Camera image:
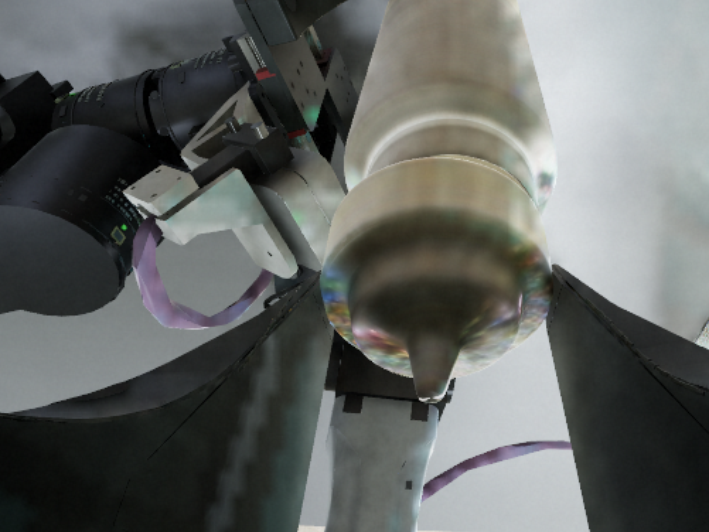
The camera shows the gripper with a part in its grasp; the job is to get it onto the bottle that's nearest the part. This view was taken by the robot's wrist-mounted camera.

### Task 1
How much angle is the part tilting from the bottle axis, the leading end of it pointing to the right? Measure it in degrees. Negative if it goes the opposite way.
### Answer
-1
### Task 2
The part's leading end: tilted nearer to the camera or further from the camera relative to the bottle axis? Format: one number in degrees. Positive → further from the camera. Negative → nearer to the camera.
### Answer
0
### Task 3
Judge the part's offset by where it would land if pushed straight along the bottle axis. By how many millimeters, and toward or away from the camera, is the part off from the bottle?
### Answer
3 mm toward the camera.
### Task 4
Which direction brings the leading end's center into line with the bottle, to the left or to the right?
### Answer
Right
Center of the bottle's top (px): (450, 227)
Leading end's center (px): (438, 245)
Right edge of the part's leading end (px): (543, 246)
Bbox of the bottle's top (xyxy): [361, 151, 539, 289]
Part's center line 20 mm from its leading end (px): (437, 299)
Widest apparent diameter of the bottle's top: 178 px
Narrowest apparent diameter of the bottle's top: 137 px
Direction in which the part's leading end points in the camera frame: [-0.04, -0.63, 0.78]
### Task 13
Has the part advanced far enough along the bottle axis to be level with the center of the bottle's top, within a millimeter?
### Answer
No
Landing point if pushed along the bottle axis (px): (439, 220)
